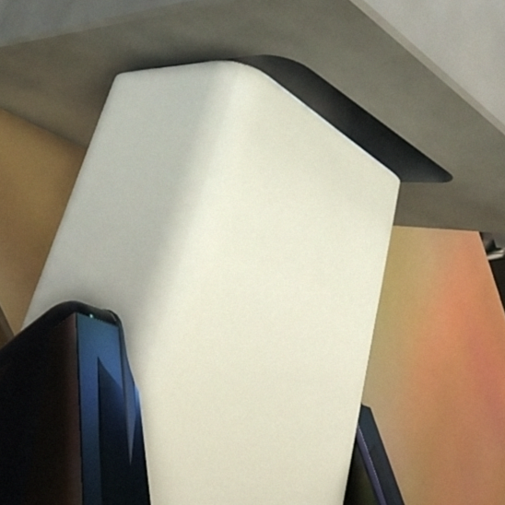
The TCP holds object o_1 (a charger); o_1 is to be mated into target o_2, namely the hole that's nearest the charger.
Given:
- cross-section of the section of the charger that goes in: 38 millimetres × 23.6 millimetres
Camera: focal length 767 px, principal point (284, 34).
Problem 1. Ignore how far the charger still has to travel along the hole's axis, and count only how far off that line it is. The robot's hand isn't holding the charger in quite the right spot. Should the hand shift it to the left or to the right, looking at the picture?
It should shift it to the right.
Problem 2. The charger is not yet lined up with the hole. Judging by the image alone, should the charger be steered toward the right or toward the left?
Toward the right
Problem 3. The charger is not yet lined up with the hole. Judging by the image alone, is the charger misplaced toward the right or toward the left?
Toward the left
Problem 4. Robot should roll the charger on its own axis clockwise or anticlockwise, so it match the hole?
anticlockwise
